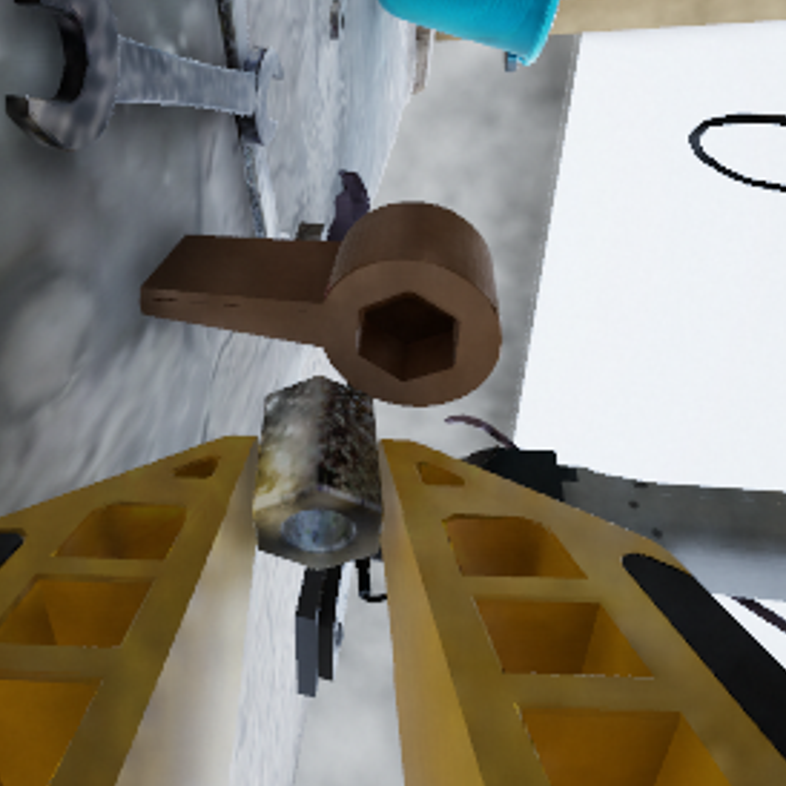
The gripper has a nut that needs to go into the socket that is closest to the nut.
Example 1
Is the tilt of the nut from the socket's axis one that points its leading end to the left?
Yes

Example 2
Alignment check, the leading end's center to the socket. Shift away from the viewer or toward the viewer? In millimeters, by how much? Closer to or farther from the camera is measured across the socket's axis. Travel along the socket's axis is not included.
Toward, 4.9 mm

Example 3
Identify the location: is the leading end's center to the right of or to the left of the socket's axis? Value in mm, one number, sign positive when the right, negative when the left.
-12.3
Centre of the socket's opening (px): (406, 338)
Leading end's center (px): (319, 417)
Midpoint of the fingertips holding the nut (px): (315, 463)
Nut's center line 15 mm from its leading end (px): (318, 505)
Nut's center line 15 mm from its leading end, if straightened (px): (298, 496)
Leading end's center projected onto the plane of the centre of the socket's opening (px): (337, 344)
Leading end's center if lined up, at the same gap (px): (399, 412)
